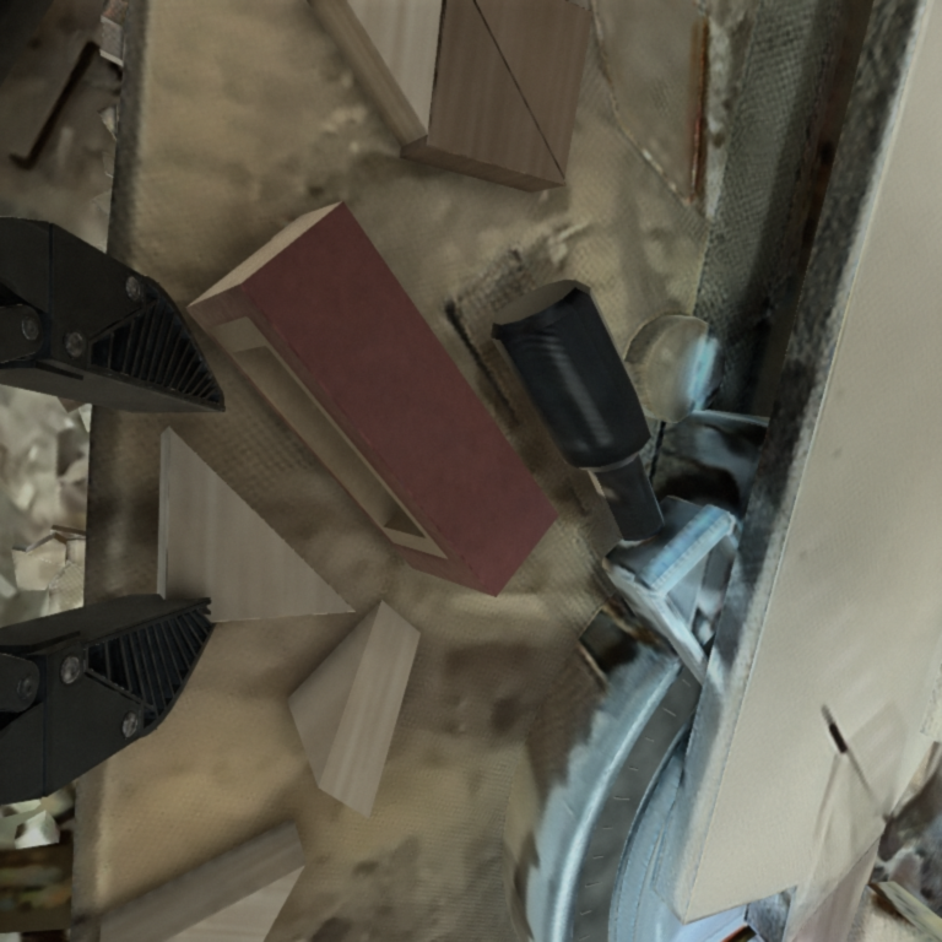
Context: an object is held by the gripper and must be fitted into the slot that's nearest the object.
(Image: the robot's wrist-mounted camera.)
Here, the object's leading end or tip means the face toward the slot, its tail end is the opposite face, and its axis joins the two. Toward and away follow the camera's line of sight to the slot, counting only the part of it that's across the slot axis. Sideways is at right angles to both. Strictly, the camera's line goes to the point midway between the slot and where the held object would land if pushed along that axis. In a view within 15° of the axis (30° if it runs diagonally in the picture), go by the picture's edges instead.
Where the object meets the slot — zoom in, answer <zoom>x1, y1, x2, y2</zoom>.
<zoom>0, 200, 500, 700</zoom>
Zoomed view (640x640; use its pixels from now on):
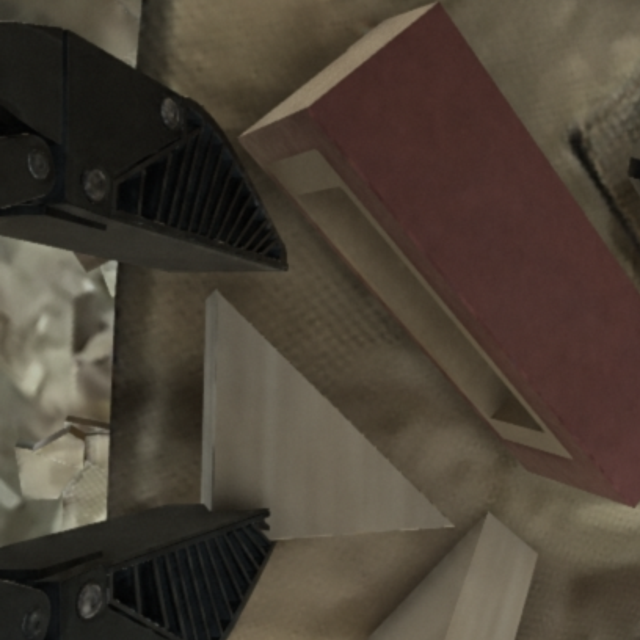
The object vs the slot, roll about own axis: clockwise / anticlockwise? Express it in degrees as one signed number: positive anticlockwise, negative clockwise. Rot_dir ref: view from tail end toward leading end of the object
10.4
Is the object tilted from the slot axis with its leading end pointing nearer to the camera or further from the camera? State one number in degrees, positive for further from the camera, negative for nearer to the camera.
-1.1
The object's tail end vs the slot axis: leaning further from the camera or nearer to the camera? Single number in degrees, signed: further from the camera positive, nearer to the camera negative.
1.1
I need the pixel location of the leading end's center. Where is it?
(331, 413)
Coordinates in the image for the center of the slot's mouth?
(425, 317)
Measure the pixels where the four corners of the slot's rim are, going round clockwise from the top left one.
(296, 195), (340, 186), (546, 433), (489, 418)
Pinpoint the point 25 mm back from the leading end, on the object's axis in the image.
(244, 498)
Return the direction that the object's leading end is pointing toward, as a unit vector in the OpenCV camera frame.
[0.62, -0.69, 0.38]
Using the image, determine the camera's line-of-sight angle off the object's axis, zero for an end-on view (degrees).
82.7°
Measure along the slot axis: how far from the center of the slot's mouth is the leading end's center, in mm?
29.8 mm
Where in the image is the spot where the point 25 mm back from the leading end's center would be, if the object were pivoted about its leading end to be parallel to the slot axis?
(245, 499)
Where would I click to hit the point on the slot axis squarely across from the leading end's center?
(332, 411)
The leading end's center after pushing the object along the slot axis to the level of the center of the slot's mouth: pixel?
(423, 320)
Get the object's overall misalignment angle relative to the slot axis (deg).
1.5°
